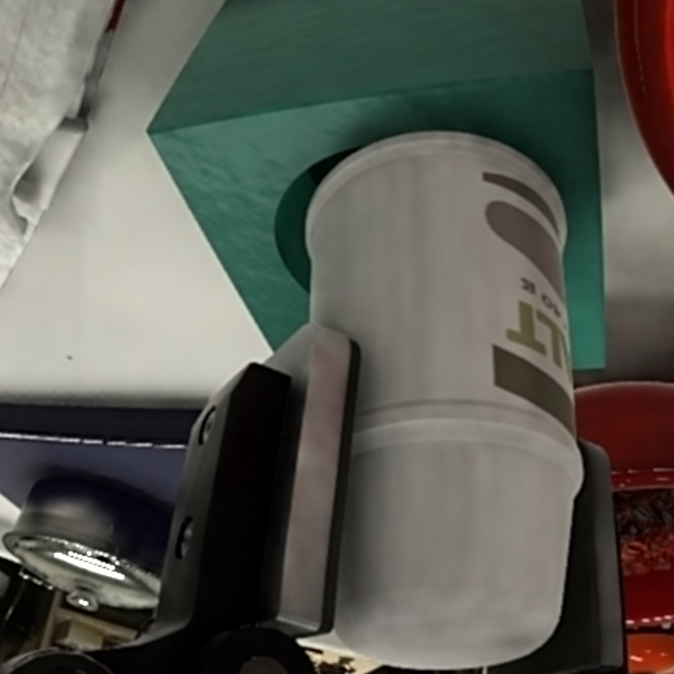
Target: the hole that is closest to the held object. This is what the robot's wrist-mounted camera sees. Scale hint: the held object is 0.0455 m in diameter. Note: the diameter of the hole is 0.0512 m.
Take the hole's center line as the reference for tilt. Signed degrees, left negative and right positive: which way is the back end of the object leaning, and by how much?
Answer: +6°
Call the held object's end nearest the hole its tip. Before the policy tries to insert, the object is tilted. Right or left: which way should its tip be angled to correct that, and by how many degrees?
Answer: Right, 6 degrees
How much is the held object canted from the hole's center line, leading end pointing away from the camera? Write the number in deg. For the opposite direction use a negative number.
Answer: 0
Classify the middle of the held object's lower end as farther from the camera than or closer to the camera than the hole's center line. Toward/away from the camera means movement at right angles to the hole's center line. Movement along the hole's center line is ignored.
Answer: closer
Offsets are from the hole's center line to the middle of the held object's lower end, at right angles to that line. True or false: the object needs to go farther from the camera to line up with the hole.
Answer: True
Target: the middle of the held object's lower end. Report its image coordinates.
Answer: (435, 232)
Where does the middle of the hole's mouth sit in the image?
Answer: (405, 249)
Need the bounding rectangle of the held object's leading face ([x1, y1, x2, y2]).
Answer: [307, 129, 563, 313]
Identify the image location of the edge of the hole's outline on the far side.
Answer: (396, 330)
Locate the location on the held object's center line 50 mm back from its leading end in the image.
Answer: (442, 495)
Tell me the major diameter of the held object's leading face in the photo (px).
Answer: 257 px
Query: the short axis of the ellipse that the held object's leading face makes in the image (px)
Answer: 183 px
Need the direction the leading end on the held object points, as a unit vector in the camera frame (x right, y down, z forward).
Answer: [0.00, -0.80, 0.60]
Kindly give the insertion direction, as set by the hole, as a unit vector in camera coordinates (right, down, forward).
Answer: [0.11, -0.79, 0.60]
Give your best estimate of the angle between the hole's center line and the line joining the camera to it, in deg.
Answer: 47°
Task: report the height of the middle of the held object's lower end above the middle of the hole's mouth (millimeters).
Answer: 4.3 mm
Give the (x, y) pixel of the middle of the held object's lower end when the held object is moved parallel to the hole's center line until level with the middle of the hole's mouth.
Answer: (437, 216)
